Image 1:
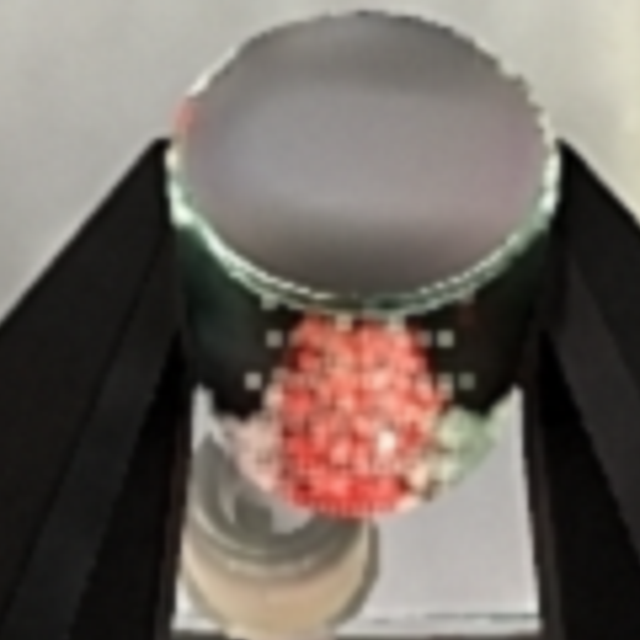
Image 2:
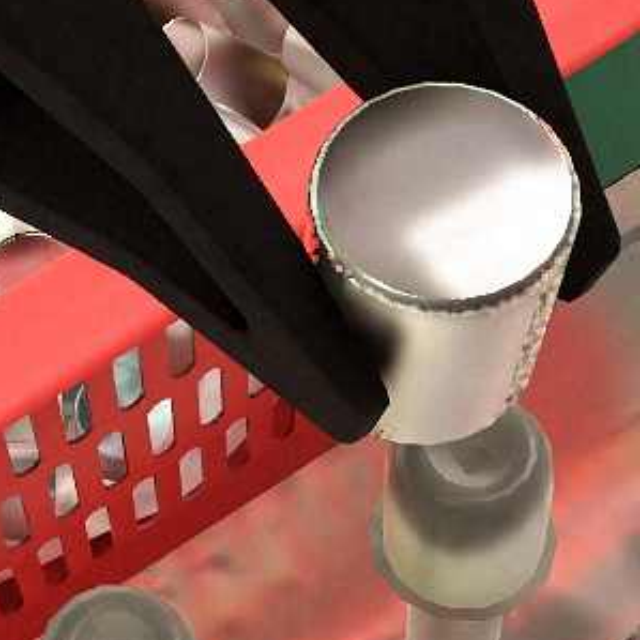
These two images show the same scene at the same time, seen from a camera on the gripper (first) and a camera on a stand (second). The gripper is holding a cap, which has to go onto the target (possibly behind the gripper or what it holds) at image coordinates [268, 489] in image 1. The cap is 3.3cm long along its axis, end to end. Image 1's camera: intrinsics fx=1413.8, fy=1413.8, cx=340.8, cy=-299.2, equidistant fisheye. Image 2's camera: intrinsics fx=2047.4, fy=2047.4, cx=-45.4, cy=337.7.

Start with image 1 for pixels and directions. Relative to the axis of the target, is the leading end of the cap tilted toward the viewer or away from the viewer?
Toward
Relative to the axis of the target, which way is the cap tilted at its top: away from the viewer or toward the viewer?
Away
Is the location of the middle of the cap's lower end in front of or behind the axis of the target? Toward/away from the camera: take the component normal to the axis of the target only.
In front
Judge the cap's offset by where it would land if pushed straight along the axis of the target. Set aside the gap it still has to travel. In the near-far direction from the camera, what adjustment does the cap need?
Move it farther from the camera.
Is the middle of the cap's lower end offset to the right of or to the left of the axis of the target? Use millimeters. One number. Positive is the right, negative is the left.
8.5
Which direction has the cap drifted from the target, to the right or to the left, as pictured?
It has drifted to the right.
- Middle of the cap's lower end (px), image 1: [356, 376]
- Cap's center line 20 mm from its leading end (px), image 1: [360, 246]
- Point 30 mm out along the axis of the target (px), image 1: [255, 392]
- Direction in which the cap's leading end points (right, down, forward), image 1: [-0.01, 0.82, 0.57]
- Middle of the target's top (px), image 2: [470, 446]
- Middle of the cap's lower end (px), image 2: [416, 336]
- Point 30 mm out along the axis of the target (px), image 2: [478, 320]
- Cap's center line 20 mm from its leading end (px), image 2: [432, 250]
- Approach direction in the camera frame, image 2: [0.18, 0.51, 0.84]
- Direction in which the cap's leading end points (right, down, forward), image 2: [0.12, 0.43, 0.89]
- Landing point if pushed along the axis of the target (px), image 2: [413, 482]
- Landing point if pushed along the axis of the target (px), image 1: [351, 492]
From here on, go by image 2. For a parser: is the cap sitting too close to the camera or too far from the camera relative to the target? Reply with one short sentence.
It is too close to the camera.
